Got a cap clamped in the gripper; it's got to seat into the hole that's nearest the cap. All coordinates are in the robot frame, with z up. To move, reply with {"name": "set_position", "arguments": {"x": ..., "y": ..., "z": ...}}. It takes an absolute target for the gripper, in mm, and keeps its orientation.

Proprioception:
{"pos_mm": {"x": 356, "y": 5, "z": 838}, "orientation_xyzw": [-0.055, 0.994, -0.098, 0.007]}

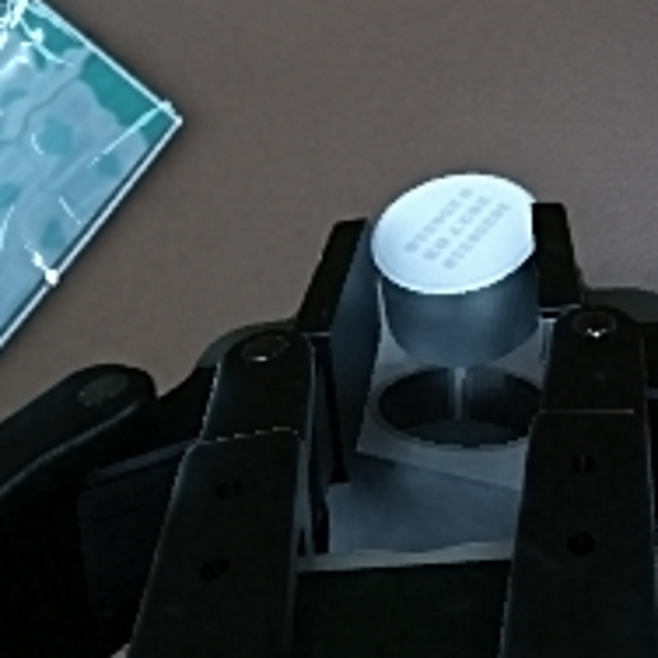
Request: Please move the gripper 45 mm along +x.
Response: {"name": "set_position", "arguments": {"x": 401, "y": 5, "z": 838}}
